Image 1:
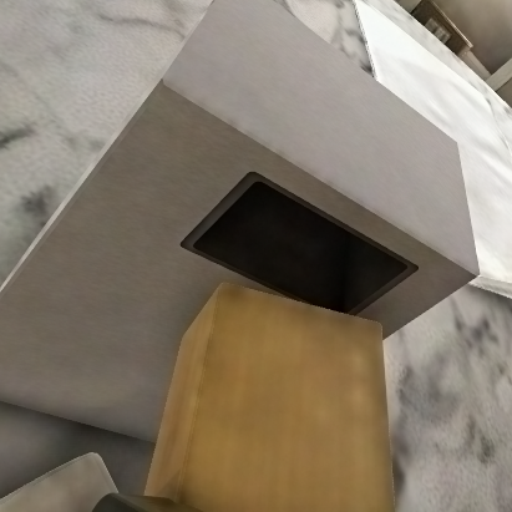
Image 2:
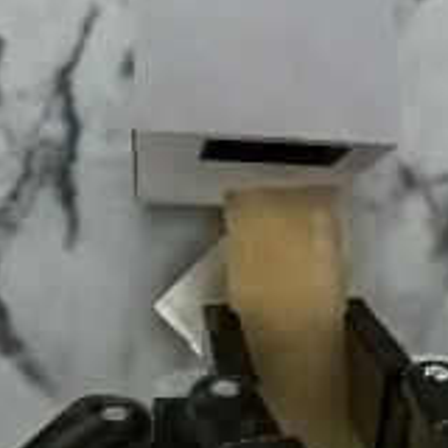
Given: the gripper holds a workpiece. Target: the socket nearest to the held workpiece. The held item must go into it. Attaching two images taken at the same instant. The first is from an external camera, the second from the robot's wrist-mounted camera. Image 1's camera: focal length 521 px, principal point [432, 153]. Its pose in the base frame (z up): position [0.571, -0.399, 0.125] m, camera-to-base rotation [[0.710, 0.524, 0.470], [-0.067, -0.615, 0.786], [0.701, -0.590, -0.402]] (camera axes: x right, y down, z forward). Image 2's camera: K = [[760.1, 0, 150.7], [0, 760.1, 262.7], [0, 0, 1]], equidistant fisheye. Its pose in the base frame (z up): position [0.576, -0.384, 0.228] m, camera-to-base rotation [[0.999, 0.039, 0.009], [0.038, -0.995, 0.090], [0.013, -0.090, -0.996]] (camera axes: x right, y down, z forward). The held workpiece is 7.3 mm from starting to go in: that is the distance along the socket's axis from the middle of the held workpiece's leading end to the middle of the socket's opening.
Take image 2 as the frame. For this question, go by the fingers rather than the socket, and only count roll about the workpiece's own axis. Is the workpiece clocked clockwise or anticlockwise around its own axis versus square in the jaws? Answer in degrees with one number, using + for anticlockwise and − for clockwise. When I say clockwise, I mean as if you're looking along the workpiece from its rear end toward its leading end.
10

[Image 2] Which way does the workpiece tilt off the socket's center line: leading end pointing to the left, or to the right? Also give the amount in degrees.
5° left

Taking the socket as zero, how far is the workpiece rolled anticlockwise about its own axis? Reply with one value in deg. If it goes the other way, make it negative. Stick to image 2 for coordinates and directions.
9

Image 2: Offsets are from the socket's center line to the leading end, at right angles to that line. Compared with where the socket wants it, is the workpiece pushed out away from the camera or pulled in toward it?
Pushed out

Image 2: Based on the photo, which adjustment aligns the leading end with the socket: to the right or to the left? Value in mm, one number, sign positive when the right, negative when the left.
-1.7
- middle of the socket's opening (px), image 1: [304, 257]
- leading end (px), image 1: [285, 328]
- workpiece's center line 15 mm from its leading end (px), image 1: [277, 433]
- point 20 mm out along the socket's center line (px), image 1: [283, 383]
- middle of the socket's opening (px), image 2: [272, 153]
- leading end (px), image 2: [280, 193]
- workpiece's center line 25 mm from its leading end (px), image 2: [287, 305]
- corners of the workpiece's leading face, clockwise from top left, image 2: [222, 190], [338, 183], [332, 196], [225, 202]
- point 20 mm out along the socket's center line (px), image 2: [271, 245]
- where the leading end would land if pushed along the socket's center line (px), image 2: [280, 161]
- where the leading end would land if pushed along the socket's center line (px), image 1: [292, 288]

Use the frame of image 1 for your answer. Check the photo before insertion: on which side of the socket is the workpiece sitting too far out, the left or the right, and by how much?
The left, 1.0 mm
